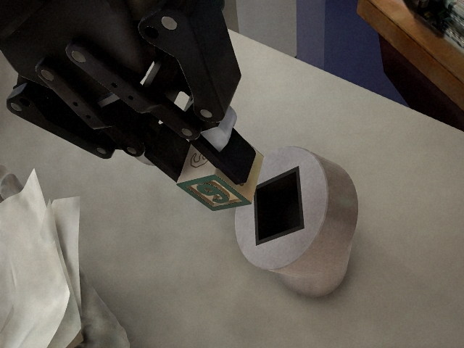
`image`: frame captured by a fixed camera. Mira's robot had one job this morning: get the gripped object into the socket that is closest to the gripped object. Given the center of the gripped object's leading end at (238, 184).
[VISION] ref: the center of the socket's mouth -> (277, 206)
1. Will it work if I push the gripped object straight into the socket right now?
No. Swing the gripped object's back end 15° down in the image, pivoting on its leading end. Twist it 8° counterclockwise, as seen from its back end. Shift the gripped object 4.4 mm down in the image. Then push it straight in.

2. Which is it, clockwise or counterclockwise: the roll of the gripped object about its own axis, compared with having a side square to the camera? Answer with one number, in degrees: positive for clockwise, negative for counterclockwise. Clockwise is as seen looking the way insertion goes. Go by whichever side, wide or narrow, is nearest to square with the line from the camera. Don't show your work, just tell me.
-36
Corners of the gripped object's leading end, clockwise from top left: (226, 166), (264, 157), (252, 204), (212, 211)
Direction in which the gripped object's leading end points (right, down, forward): [0.64, 0.52, 0.57]
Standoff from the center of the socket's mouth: 32.3 mm
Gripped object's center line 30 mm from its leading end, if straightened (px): (196, 169)
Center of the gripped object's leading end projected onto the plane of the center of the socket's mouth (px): (278, 198)
